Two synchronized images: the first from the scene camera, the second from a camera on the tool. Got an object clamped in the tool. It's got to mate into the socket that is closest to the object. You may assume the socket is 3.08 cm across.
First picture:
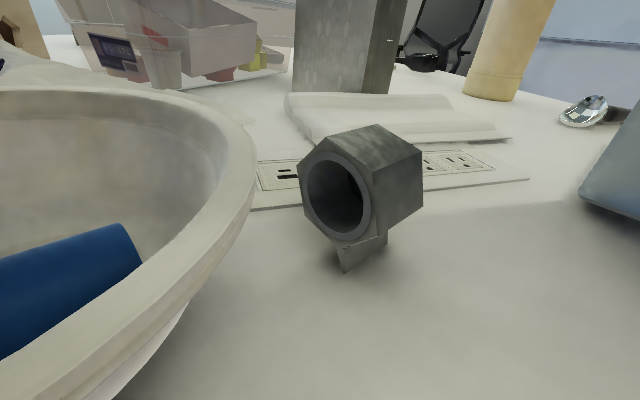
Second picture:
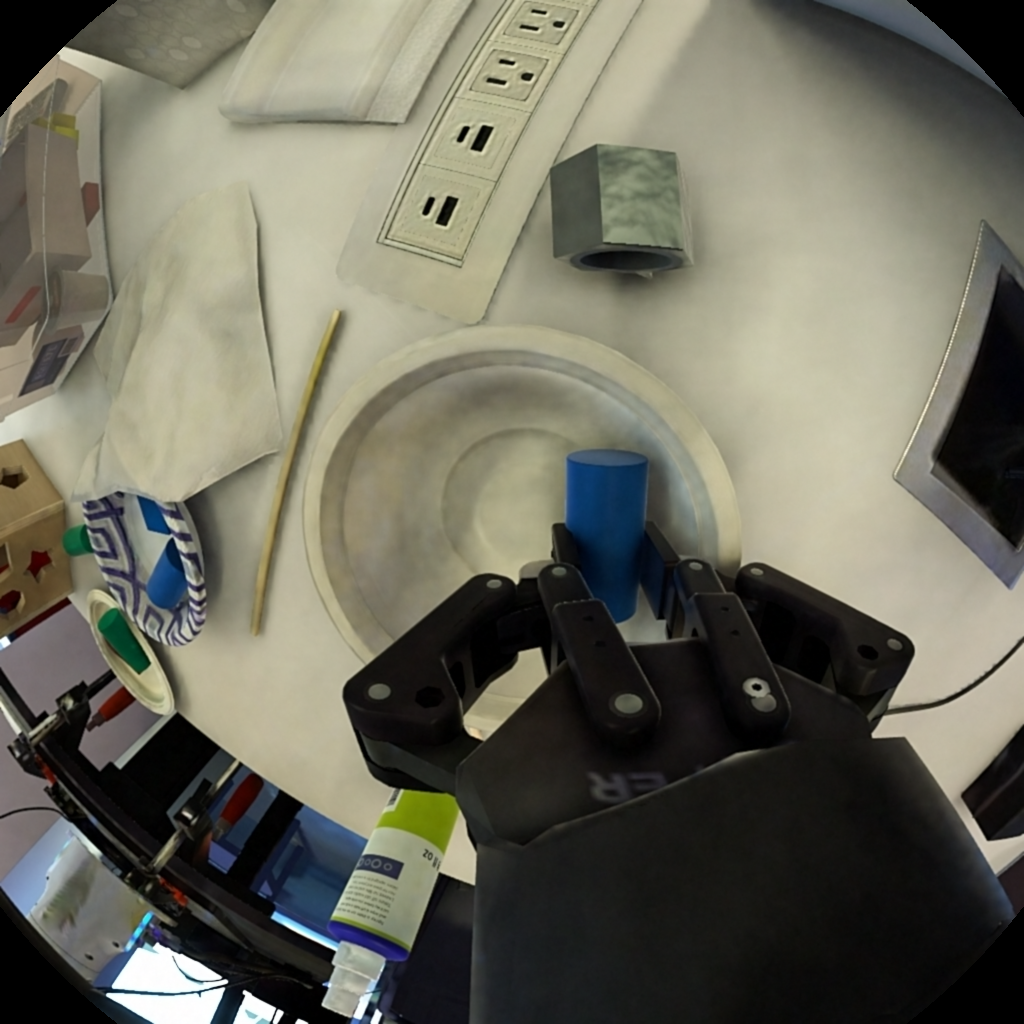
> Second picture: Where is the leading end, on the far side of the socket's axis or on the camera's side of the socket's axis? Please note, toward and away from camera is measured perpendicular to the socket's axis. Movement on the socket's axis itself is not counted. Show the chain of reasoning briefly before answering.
The second picture: leading end at (607, 456), socket at (626, 261)
The first picture: leading end at (140, 272), socket at (332, 197)
Let g be the gap along the axis, d the offset away from the second picture's camera, and s the offset to the right in the second picture
s ≈ -6.7 mm
In the second picture it looks 66.6 mm out along the axis: 0.98 g + 0.22 d = 66.6
In the first picture it looks -2.9 mm across the axis (down is positive): 0.75 d + 0.66 s = -2.9
Solving: g = 67.5 mm, d = 2.0 mm
Answer: Far side
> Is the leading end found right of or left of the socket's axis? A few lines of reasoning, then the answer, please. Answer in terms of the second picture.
Leading end at (607, 456), socket at (626, 261)
Gap along the axis ≈ 67.8 mm
Pushed straight in, it lands at (606, 262)
Its miss has a component of 20.2 px left
Scale that way ≈ 3.0 px/mm
Offset = 20.2 / 3.0 = 6.7 mm
Answer: Left
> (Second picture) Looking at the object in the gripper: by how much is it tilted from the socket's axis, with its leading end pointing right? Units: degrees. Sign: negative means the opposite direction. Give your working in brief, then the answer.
Leading end at (607, 456)
50 mm back along its center line: (602, 583)
If it were straight, that would be at (601, 582)
The difference has a component of 0.5 px right
At about 2.55 px/mm, that's 0.5 / 2.55 = 0.2 mm
Its rear end leans asin(0.2 / 50) = 0° that way
Answer: 0
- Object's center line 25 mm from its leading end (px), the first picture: (10, 327)
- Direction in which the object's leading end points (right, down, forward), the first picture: [0.71, -0.31, 0.63]
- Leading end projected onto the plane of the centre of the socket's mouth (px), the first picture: (320, 195)
